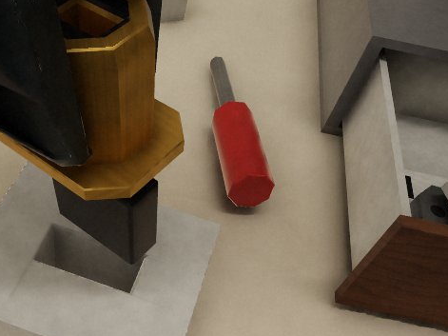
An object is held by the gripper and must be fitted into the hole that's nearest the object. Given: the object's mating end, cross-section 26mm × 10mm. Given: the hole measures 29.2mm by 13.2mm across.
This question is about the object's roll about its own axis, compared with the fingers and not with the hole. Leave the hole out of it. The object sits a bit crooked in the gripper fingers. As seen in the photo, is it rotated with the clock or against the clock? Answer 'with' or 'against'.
with

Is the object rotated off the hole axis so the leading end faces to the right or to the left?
right

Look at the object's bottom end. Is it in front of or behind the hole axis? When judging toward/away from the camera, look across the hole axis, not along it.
in front

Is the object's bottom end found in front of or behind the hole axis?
in front

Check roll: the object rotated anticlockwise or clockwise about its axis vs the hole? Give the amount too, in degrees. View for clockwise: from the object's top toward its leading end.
clockwise, 22°

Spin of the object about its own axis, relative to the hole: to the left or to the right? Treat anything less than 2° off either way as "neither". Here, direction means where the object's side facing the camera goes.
left

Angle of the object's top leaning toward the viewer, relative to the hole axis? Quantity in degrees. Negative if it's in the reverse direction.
1

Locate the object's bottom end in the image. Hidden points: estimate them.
x=107, y=228

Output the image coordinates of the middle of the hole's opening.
x=90, y=257

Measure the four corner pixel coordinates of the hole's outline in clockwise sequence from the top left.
x=52, y=223, x=146, y=255, x=131, y=293, x=32, y=259

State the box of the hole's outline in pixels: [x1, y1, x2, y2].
[32, 223, 146, 293]

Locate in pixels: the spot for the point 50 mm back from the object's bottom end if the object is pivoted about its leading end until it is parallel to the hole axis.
x=125, y=51

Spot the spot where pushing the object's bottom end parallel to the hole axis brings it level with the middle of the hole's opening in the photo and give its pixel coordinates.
x=102, y=268
